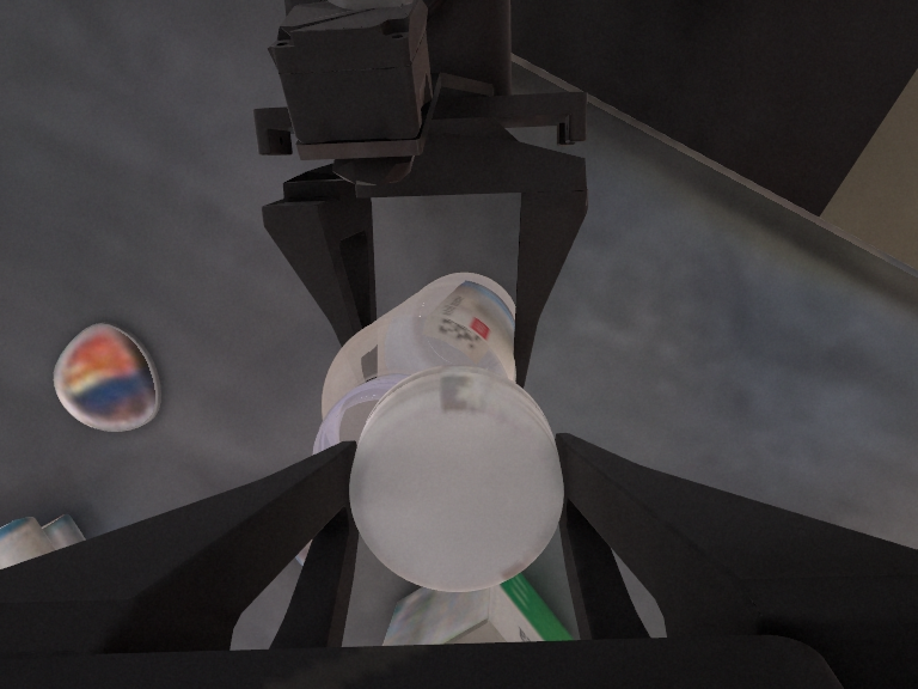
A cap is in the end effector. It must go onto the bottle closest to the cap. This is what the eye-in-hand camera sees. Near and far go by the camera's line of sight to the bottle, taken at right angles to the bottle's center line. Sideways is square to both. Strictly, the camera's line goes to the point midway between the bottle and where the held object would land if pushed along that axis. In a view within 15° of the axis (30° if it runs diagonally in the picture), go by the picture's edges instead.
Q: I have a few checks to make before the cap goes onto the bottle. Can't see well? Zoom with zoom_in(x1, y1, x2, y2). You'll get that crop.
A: zoom_in(310, 219, 780, 689)
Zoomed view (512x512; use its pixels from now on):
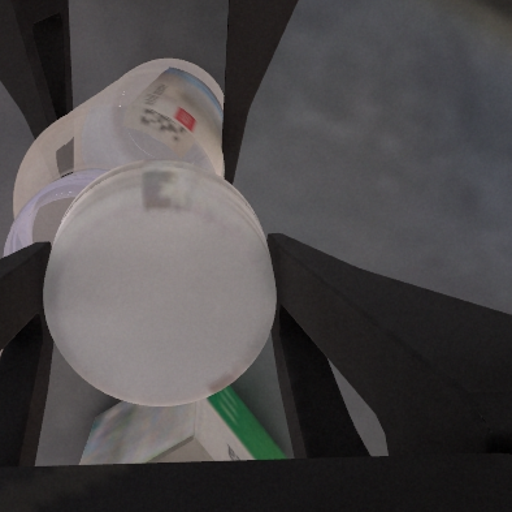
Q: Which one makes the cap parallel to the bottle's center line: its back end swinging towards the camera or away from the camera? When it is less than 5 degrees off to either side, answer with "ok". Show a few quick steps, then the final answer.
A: Leading end at [160, 260]
20 mm back along its center line: [159, 305]
If it were straight, that would be at [147, 306]
The difference has a component of 5.2 px towards the camera
At about 5.47 px/mm, that's 5.2 / 5.47 = 1.0 mm
Its back end leans asin(1.0 / 20) = 3° that way, so its leading end points away from the camera
=> ok
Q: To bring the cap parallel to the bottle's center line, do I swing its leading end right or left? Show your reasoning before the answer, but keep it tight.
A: Leading end at [160, 260]
20 mm back along its center line: [159, 305]
If it were straight, that would be at [147, 306]
The difference has a component of 10.8 px right
At about 5.96 px/mm, that's 10.8 / 5.96 = 1.8 mm
Its back end leans asin(1.8 / 20) = 5° that way, so its leading end points left
=> right
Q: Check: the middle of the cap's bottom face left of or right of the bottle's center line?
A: right
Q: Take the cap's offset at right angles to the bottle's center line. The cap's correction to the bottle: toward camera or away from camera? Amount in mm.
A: Away from camera, 12.0 mm.
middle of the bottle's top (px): [81, 270]
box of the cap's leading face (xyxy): [55, 157, 265, 356]
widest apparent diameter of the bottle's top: 164 px
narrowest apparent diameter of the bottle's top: 148 px
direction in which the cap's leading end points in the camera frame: [0.01, -0.20, 0.98]
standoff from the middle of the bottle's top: 6.2 mm
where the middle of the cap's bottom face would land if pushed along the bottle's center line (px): [163, 248]
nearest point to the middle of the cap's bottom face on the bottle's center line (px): [74, 282]
